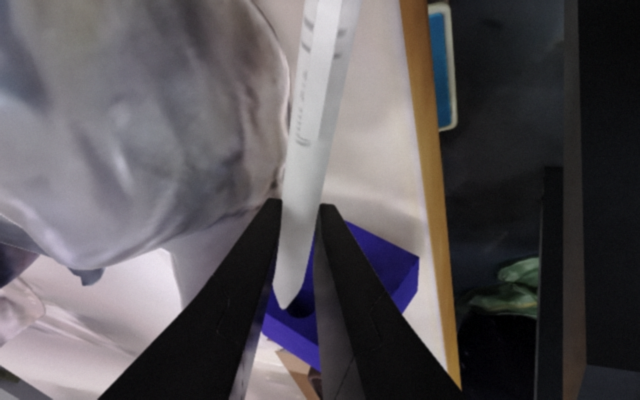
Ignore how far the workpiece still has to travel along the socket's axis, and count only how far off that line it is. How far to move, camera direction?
5 mm away from the camera.

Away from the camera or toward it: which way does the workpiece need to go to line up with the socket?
away

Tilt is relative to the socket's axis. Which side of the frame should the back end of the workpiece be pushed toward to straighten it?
Left

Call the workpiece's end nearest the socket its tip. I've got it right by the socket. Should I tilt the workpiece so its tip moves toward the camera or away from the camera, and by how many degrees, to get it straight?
Tip toward the camera, 5.4°

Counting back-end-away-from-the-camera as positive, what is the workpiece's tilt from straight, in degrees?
-5.4 degrees

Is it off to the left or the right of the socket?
left

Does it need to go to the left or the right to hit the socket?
right

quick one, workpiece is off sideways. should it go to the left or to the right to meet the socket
to the right
